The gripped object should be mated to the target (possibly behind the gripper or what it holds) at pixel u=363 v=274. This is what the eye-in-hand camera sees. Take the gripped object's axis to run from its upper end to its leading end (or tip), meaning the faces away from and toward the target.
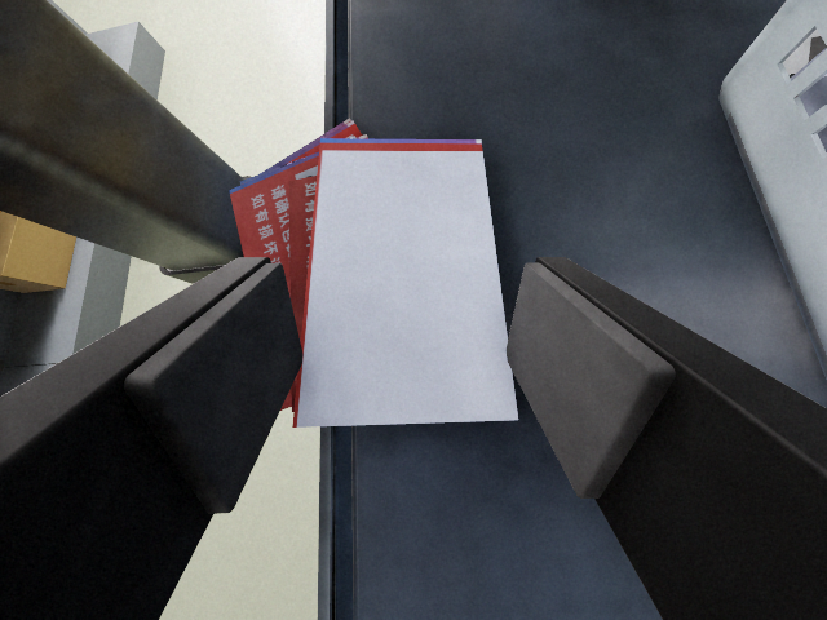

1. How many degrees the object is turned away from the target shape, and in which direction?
4.3° clockwise
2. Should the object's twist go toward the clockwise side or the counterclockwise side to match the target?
counterclockwise
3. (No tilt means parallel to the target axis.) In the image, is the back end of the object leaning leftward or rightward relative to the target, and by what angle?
Rightward, 9.6°
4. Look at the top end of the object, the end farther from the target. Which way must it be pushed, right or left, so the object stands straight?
Left
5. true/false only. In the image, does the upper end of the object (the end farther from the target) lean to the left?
false
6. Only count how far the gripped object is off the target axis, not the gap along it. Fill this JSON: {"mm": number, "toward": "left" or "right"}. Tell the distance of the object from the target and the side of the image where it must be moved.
{"mm": 16.3, "toward": "left"}
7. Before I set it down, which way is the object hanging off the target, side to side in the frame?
Right
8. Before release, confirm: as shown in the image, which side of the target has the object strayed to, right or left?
Right
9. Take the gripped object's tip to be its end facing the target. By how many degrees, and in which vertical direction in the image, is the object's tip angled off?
6.1° down
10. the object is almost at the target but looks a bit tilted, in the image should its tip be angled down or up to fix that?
its tip should be angled up.
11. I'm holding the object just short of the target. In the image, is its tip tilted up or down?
Down
